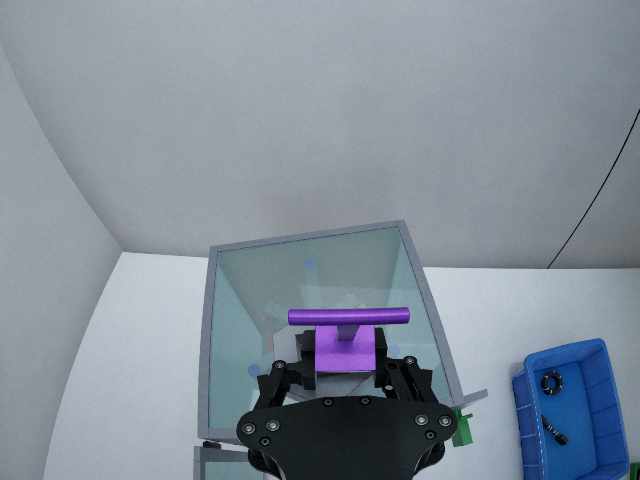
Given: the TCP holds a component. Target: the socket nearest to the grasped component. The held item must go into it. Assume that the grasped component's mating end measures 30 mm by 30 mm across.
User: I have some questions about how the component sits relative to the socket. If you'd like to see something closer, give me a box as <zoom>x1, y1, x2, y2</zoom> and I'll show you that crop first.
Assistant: <zoom>190, 180, 450, 440</zoom>
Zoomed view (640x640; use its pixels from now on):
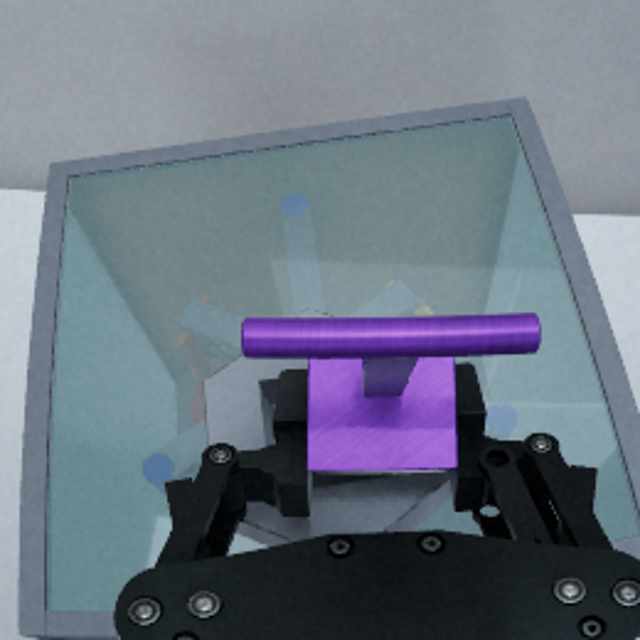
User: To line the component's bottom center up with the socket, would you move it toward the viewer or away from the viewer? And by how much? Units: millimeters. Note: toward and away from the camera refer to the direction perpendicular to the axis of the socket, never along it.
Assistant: Away, 2 mm
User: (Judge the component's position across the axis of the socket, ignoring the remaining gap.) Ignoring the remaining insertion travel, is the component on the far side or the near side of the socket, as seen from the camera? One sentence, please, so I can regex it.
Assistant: It is on the near side.
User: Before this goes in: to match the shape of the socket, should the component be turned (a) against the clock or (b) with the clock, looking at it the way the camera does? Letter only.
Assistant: a
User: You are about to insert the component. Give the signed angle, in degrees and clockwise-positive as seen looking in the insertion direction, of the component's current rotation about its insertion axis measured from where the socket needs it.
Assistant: +9°
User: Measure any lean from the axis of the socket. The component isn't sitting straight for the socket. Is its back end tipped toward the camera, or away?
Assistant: Toward
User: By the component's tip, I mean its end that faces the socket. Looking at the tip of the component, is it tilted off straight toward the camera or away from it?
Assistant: Away
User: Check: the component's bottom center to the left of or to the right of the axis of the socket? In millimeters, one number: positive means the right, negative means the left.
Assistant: 13
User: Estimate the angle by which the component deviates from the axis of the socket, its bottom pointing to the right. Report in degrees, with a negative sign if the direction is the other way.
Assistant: 0
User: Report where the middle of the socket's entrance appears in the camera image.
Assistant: (325, 427)
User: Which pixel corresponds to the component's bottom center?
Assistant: (377, 413)
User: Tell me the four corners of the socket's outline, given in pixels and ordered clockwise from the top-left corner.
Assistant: (258, 380), (376, 362), (397, 474), (271, 493)
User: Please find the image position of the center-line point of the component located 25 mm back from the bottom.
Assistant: (380, 402)
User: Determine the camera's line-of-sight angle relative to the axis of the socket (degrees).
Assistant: 19°
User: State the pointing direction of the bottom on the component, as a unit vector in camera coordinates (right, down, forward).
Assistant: [0.05, 0.43, 0.90]
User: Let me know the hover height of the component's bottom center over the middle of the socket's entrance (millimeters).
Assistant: 11 mm
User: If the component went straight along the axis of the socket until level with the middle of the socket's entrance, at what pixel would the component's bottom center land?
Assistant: (378, 427)
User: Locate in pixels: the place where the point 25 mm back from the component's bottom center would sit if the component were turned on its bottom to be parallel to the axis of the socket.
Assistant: (376, 374)
